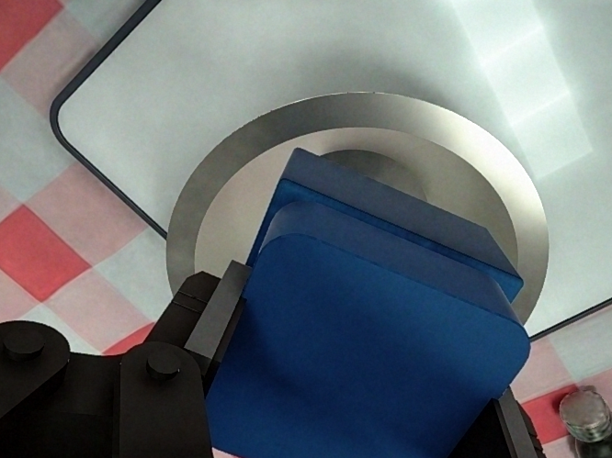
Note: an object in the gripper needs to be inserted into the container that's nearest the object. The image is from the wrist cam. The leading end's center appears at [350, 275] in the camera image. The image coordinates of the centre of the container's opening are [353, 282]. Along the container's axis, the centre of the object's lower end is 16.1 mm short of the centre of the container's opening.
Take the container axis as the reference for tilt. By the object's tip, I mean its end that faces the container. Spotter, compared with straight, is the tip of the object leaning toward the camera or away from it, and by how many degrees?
Away from the camera, 10°
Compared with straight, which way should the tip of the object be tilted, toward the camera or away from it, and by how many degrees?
Toward the camera, 10°
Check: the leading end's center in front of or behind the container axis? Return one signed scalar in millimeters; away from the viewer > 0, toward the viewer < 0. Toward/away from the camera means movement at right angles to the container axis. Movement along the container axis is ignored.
-14.7
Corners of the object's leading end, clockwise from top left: [295, 144], [489, 228], [394, 382], [226, 316]
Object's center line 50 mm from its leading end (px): [350, 367]
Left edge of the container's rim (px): [197, 289]
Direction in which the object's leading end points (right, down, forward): [0.07, -0.41, 0.91]
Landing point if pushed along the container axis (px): [348, 248]
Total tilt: 10°
